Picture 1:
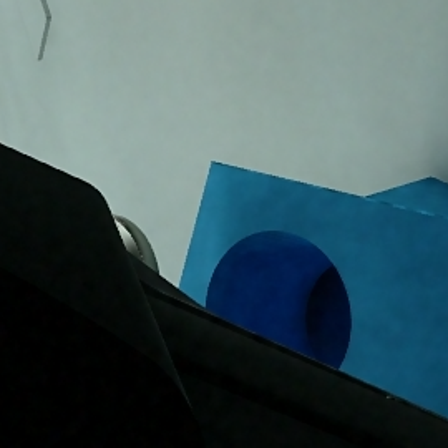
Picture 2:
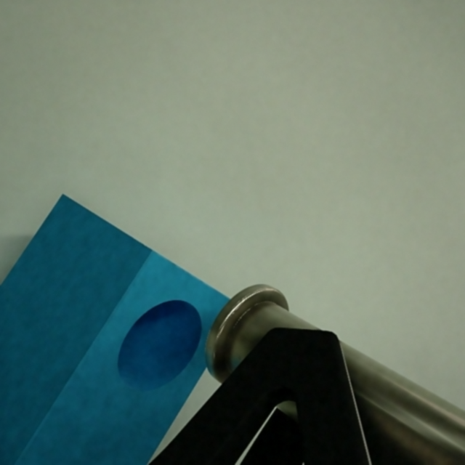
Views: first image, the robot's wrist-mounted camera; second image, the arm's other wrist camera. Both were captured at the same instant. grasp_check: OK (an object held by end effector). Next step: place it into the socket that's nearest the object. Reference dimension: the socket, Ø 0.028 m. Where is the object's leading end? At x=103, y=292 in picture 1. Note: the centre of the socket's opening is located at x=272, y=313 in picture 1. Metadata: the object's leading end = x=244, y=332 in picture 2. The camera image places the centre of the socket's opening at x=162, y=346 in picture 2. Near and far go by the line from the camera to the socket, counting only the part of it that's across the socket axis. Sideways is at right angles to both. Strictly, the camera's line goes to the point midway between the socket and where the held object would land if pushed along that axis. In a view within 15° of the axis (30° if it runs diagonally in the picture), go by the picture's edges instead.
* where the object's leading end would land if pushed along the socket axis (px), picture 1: x=194, y=303
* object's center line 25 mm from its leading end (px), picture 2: x=326, y=385
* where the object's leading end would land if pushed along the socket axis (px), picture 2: x=184, y=291
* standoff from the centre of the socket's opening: 24 mm

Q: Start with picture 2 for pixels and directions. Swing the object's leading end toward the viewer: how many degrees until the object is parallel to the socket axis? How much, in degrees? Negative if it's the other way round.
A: 0.0
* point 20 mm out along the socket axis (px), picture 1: x=199, y=304
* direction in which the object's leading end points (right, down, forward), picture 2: [-0.67, -0.32, 0.67]
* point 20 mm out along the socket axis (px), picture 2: x=207, y=384
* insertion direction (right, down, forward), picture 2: [-0.66, -0.33, 0.67]

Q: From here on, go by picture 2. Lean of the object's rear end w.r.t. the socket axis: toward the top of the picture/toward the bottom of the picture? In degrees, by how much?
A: 0.9° up
